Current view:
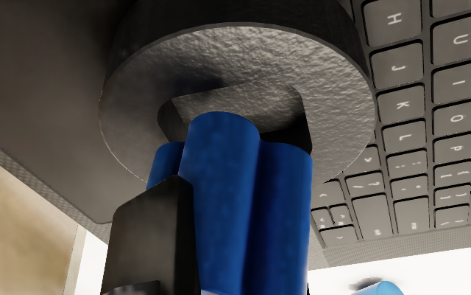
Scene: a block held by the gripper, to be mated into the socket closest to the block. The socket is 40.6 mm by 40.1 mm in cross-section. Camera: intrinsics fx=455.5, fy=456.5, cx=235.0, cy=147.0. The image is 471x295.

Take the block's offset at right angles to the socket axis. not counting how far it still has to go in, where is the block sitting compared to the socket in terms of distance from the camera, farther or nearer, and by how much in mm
nearer, 3.1 mm
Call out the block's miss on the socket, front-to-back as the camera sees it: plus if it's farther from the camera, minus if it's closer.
-3.1 mm
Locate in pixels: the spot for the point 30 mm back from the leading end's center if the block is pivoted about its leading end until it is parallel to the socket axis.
[233, 265]
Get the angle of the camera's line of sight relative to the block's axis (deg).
59°
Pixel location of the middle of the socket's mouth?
[238, 135]
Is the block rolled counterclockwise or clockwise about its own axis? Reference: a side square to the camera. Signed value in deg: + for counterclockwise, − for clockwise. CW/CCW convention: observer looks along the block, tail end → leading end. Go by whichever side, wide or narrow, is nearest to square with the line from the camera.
-31
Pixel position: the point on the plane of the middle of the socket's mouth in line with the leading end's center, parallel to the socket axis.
[231, 128]
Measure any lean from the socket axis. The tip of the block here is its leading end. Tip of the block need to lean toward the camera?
No
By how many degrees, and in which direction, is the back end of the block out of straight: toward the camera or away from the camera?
4°, away from the camera
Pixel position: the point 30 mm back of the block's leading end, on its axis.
[215, 267]
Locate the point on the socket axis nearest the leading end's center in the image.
[238, 166]
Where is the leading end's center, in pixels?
[232, 159]
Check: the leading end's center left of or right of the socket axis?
Left
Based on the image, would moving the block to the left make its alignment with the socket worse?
Yes
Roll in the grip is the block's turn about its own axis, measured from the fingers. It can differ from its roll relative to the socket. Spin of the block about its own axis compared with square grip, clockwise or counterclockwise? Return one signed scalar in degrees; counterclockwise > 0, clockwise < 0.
14
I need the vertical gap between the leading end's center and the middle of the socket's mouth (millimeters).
10.9 mm
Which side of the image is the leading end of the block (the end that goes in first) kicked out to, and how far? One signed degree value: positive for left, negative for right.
-8°
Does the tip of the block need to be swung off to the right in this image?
No.
